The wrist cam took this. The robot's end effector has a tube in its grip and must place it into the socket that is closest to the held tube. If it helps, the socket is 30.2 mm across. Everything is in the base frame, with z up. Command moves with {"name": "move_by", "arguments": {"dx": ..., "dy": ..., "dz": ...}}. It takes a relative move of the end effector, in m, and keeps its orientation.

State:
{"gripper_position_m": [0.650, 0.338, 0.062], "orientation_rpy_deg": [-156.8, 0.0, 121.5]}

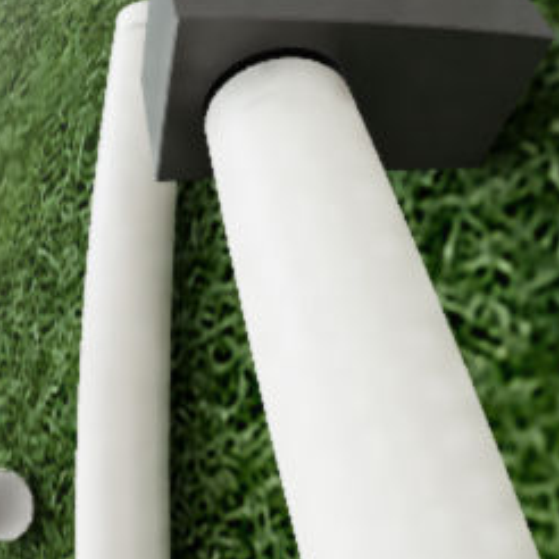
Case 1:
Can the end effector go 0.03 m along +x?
{"name": "move_by", "arguments": {"dx": 0.030, "dy": 0.000, "dz": 0.000}}
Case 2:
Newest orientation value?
[-156.8, 0.0, 121.5]
